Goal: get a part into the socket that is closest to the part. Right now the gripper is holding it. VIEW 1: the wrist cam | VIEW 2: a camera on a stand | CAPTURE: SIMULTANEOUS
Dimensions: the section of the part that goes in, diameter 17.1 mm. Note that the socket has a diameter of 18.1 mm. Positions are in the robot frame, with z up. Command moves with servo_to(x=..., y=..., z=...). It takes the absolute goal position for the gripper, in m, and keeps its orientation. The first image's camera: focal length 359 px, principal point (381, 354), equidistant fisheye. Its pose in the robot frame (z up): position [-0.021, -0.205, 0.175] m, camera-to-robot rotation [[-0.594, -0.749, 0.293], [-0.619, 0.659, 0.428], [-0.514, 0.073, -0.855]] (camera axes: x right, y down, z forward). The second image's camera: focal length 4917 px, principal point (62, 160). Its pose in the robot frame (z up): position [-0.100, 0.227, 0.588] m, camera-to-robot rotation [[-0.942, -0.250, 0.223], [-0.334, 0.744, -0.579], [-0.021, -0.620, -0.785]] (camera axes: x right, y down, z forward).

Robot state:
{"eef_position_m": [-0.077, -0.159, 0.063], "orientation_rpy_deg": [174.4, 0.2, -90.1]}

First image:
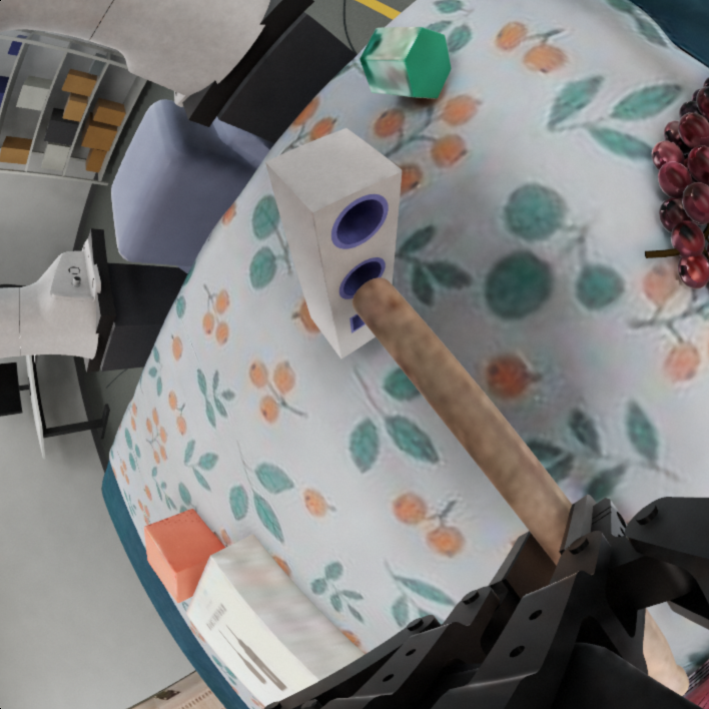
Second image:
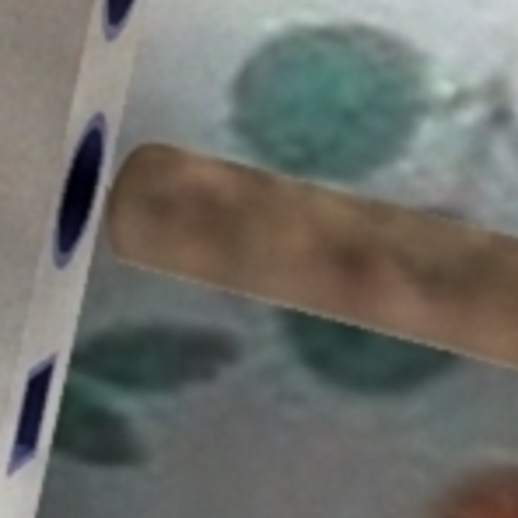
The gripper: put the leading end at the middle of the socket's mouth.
servo_to(x=-0.072, y=-0.160, z=0.061)

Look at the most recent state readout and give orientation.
[174.4, 0.2, -90.1]
